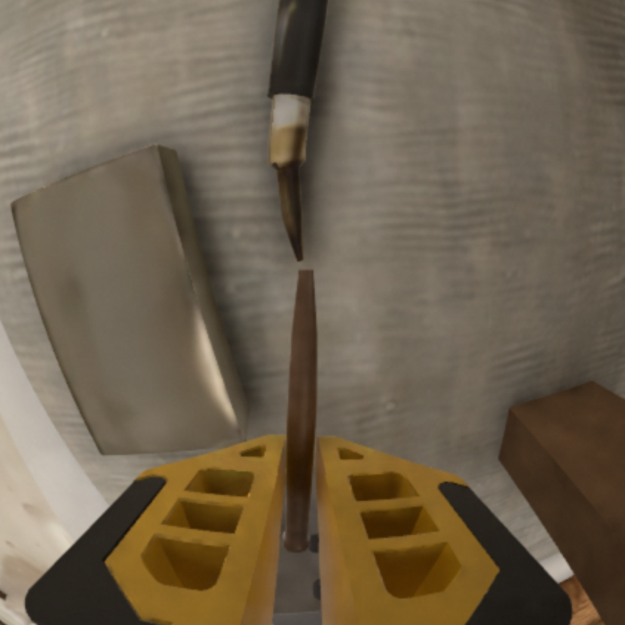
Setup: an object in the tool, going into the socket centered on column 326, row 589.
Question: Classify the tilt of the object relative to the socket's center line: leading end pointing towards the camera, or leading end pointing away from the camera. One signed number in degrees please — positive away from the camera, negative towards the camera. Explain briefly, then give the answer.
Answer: If it were straight, the object would be seen about 35° from end-on
It's seen about 35° from end-on
Its rear end leans 35 - 35 = 0°
Answer: 0
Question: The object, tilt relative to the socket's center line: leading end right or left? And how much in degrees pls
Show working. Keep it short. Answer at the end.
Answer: Leading end at (296, 544)
50 mm back along its center line: (301, 419)
If it were straight, that would be at (287, 419)
The difference has a component of 13.8 px right
At about 4.39 px/mm, that's 13.8 / 4.39 = 3.1 mm
Its rear end leans asin(3.1 / 50) = 4° that way, so its leading end points left
Answer: Left, 4°
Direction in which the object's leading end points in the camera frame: [-0.01, 0.96, 0.26]
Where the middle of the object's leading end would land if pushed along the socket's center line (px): (299, 587)
